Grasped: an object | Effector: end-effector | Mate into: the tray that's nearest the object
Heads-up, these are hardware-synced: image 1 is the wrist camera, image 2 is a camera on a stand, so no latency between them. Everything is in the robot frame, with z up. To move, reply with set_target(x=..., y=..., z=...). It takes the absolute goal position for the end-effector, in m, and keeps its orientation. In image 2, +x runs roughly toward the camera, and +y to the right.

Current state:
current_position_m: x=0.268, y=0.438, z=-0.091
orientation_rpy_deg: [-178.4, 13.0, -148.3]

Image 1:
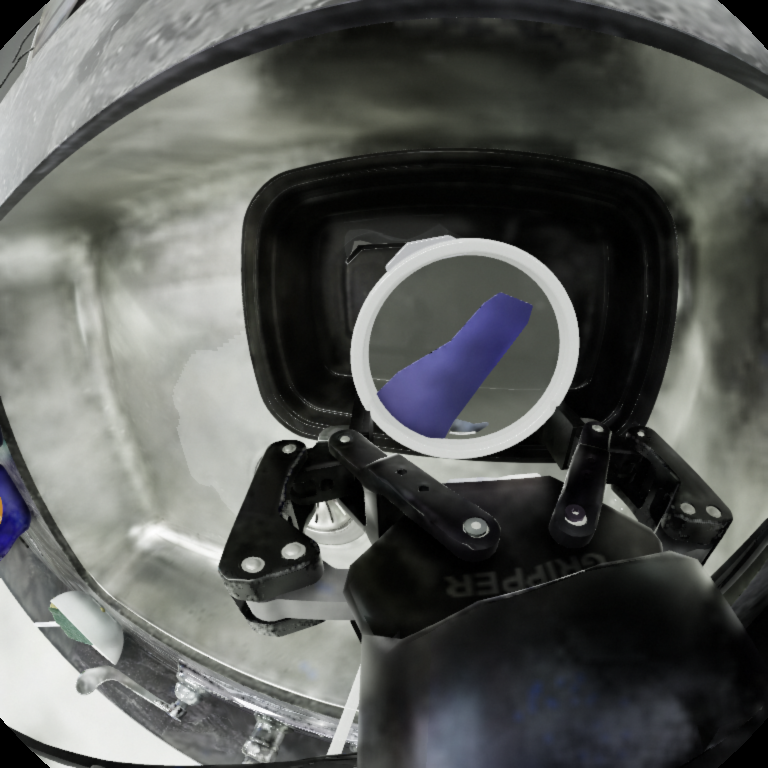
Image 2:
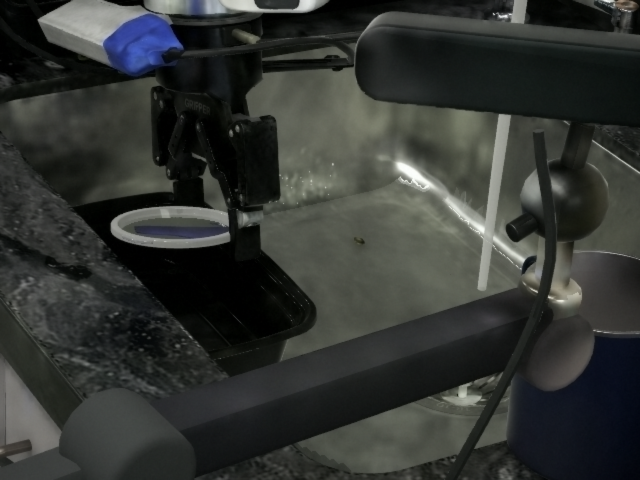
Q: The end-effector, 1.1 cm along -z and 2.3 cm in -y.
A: set_target(x=0.268, y=0.415, z=-0.102)
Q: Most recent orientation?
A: [-178.4, 13.0, -148.3]
